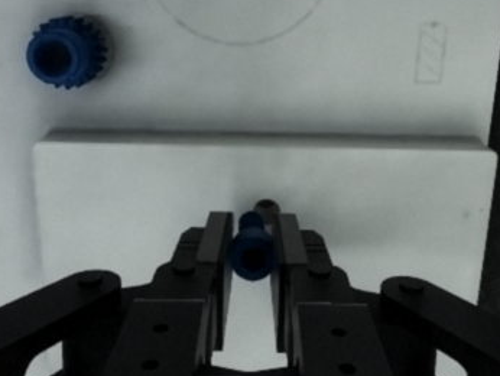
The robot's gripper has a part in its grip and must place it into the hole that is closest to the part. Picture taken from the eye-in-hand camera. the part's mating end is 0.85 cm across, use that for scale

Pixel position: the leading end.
(251, 222)
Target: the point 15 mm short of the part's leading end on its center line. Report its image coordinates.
(252, 240)
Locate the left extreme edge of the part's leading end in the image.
(238, 223)
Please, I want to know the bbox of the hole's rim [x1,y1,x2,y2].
[252, 199, 280, 224]
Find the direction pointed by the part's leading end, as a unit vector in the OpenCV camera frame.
[-0.04, -0.15, 0.99]
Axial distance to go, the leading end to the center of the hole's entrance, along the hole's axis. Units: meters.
0.0023 m
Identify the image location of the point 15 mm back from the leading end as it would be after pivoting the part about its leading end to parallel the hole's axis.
(251, 244)
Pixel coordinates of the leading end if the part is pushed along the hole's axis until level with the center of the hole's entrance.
(251, 219)
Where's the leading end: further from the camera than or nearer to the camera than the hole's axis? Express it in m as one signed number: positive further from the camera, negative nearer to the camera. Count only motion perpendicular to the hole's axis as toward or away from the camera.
0.0023
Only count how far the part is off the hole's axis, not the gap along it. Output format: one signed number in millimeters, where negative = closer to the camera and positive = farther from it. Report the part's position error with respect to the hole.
2.3
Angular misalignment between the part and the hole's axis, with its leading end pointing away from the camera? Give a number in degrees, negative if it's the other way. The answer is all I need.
5
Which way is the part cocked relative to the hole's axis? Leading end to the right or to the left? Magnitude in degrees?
1° left
